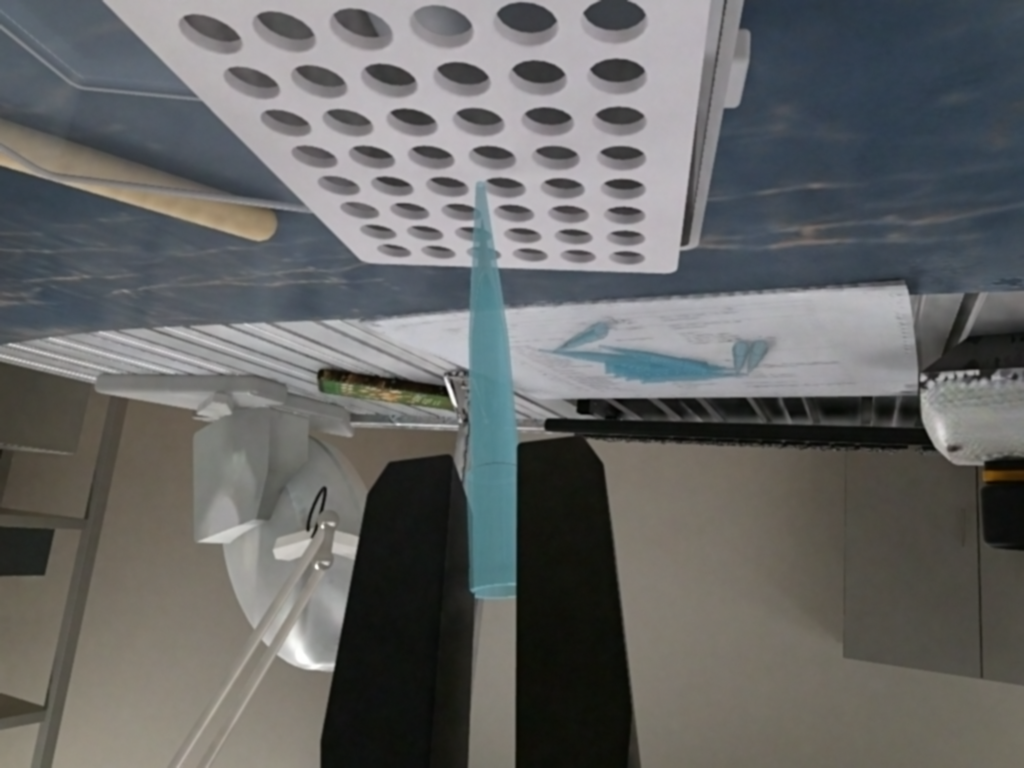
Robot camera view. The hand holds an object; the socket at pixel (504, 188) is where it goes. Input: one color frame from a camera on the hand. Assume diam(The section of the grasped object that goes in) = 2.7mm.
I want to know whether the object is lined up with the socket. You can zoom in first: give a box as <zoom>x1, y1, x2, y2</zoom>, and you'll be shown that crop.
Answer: <zoom>380, 90, 670, 380</zoom>
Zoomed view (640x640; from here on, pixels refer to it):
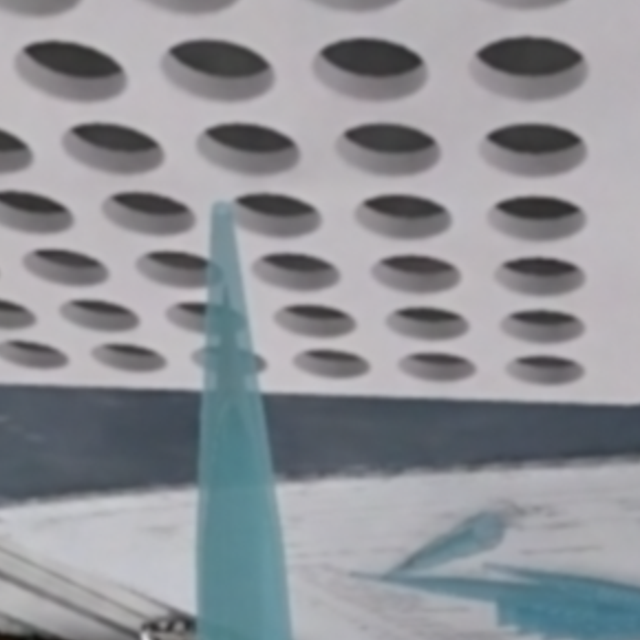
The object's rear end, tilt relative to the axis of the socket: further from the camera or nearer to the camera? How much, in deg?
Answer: 16° nearer
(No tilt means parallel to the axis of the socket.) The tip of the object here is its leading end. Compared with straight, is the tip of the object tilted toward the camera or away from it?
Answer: The tip is tilted 16° away from the camera.
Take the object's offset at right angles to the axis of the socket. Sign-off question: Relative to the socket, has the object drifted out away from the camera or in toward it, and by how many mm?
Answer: In toward the camera, 4.3 mm
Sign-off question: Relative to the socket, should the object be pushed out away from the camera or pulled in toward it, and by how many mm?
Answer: Out away from the camera, 4.3 mm
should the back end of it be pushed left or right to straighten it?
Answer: left
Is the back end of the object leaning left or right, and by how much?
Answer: Right, 8°
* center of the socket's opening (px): [274, 217]
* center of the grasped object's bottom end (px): [221, 207]
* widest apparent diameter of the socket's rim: 95 px
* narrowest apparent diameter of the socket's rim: 43 px
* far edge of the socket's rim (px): [270, 238]
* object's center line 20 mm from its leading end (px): [232, 418]
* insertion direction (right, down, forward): [0.10, -0.98, 0.20]
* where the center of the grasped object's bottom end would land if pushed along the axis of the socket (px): [223, 185]
